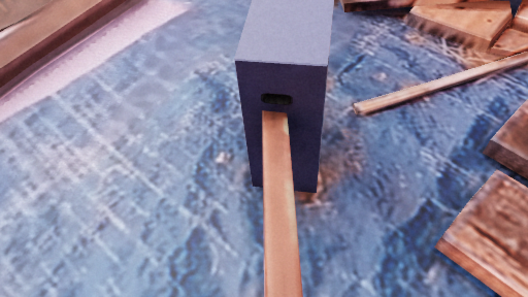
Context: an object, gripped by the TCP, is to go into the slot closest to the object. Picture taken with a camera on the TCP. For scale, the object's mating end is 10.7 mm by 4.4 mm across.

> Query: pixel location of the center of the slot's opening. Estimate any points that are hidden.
(276, 99)
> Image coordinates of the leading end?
(274, 112)
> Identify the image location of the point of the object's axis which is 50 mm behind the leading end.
(278, 215)
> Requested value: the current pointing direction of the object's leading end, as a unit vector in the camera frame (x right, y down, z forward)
[-0.01, -0.76, 0.65]
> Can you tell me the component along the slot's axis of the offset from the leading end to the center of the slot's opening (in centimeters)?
0.20 cm
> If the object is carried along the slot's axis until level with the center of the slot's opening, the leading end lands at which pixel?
(275, 108)
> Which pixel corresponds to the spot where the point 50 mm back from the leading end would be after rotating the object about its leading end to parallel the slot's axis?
(253, 218)
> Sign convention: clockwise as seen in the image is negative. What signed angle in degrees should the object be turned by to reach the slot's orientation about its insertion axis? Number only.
12
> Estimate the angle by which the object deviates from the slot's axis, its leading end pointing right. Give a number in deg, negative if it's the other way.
-9
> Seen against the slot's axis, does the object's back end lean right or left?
Right
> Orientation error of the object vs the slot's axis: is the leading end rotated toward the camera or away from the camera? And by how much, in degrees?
Away, 5°
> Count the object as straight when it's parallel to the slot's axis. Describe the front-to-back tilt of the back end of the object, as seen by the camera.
Leaning toward the camera
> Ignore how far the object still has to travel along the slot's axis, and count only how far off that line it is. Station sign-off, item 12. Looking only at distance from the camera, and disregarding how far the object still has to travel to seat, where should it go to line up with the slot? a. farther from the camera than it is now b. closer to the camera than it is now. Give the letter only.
b
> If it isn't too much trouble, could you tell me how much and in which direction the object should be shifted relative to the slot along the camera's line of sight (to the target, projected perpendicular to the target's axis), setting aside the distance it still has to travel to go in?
6.0 mm toward the camera
